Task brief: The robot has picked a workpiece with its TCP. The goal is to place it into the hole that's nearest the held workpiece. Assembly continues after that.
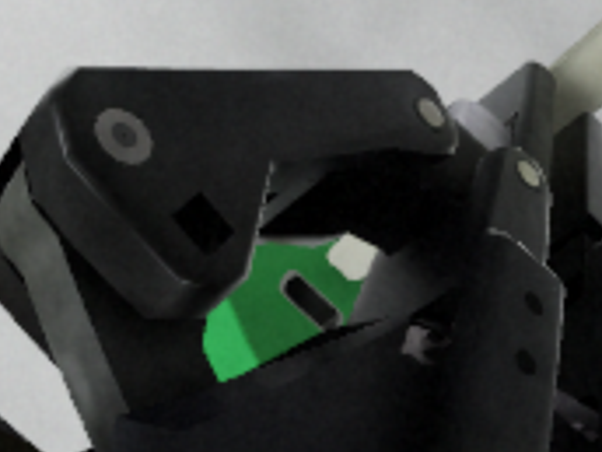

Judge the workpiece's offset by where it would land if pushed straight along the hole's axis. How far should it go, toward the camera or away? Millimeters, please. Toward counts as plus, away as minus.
+5.4 mm

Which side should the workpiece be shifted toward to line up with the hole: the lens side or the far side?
the lens side
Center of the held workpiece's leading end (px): (339, 267)
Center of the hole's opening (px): (311, 303)
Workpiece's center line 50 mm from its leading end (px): (488, 156)
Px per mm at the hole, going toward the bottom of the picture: 4.1
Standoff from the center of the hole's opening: 9.7 mm
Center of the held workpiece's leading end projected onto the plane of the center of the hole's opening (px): (316, 285)
